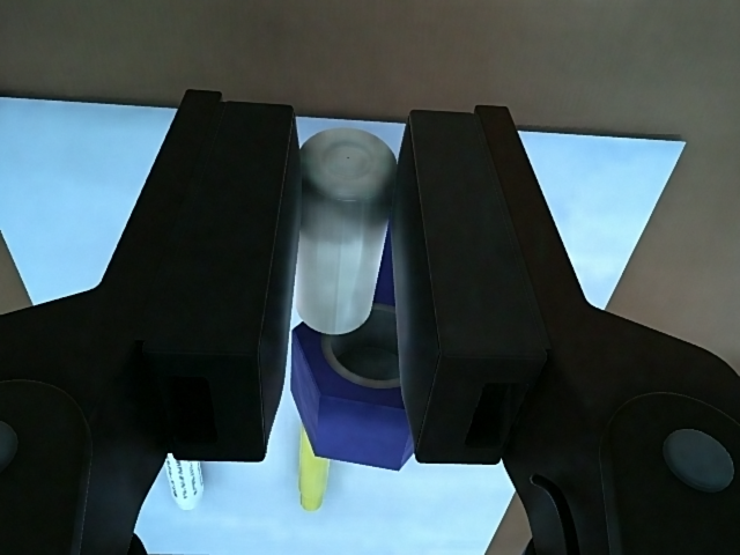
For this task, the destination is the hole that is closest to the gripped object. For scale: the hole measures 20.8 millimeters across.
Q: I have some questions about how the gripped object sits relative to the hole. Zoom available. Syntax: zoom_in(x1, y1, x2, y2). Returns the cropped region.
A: zoom_in(150, 60, 570, 480)
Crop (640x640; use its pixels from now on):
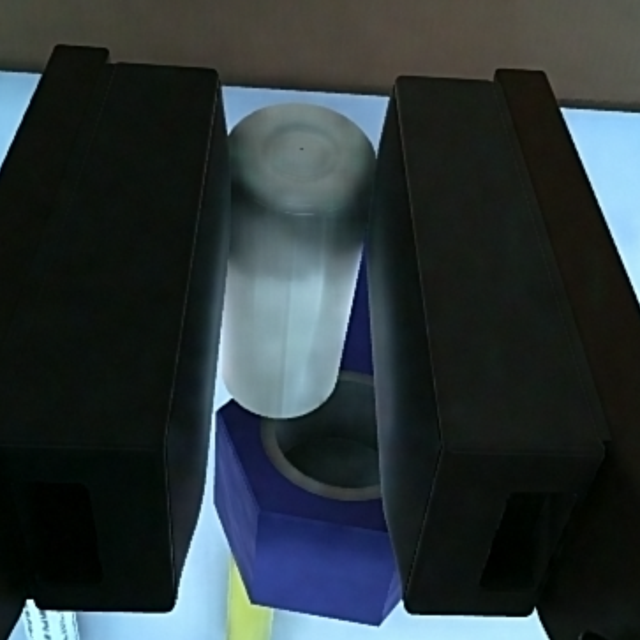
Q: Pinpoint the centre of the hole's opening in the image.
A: (346, 430)
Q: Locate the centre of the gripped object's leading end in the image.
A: (279, 368)
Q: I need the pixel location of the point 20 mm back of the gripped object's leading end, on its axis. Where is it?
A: (289, 273)
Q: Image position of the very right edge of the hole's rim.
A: (417, 440)
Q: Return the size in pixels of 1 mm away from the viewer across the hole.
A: 5.1
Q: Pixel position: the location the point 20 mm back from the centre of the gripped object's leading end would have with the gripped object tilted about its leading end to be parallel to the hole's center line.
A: (290, 245)
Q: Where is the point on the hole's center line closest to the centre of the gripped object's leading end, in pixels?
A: (358, 357)
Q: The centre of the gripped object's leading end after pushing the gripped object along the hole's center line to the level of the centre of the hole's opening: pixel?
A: (272, 443)
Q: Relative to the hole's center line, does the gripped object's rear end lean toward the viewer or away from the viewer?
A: toward
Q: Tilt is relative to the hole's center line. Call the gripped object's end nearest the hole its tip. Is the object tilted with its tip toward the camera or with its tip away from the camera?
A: It's tilted 13° with its tip away from the camera.
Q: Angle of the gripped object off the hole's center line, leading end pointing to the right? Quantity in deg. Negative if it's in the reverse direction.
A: -1
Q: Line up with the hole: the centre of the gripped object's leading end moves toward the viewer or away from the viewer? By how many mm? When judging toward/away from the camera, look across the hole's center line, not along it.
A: 4 mm away
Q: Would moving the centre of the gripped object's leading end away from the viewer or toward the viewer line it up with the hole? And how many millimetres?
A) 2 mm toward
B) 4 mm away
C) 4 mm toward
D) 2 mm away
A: B
